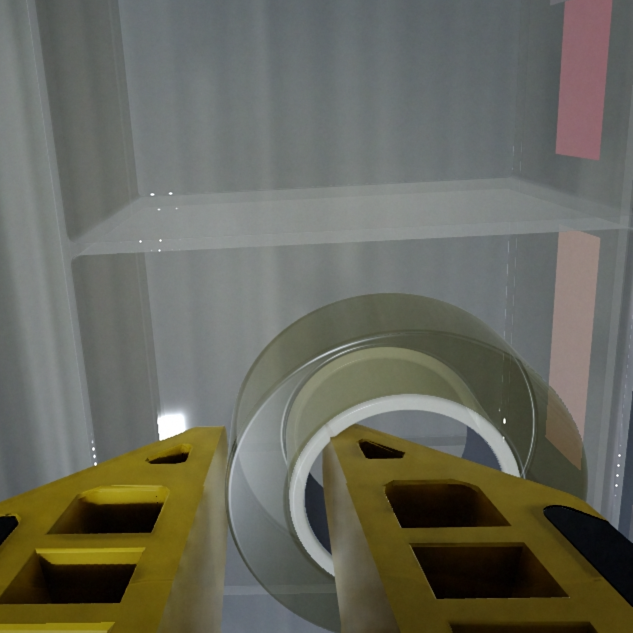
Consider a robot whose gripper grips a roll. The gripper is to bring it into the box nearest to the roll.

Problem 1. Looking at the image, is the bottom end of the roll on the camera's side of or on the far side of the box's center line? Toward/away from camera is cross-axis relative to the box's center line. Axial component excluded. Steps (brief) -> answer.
Leading end at (382, 434), box at (352, 426)
Gap along the axis ≈ 0.5 mm
Pushed straight in, it lands at (381, 433)
Its miss has a component of 14.1 px away from the camera
Scale that way ≈ 5.05 px/mm
Offset = 14.1 / 5.05 = 2.8 mm
=> Far side
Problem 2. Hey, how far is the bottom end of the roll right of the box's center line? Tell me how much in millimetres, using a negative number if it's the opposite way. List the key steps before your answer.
Leading end at (382, 434), box at (352, 426)
Gap along the axis ≈ 0.5 mm
Pushed straight in, it lands at (381, 433)
Its miss has a component of 26.0 px right
Scale that way ≈ 5.66 px/mm
Offset = 26.0 / 5.66 = 4.6 mm
=> 4.6
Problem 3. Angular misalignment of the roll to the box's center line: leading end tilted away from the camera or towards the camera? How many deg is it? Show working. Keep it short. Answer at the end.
Leading end at (382, 434)
10 mm back along its center line: (394, 469)
If it were straight, that would be at (393, 469)
The difference has a component of 0.5 px away from the camera
At about 5.49 px/mm, that's 0.5 / 5.49 = 0.1 mm
Its tail end leans asin(0.1 / 10) = 1° that way, so its leading end points towards the camera
=> 1° towards
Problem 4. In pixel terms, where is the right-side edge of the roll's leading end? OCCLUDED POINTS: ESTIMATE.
(533, 395)
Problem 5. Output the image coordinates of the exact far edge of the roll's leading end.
(417, 556)
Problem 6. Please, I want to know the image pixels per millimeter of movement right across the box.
5.6
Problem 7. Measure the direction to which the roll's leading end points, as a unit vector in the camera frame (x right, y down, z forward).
[0.03, -0.25, 0.97]
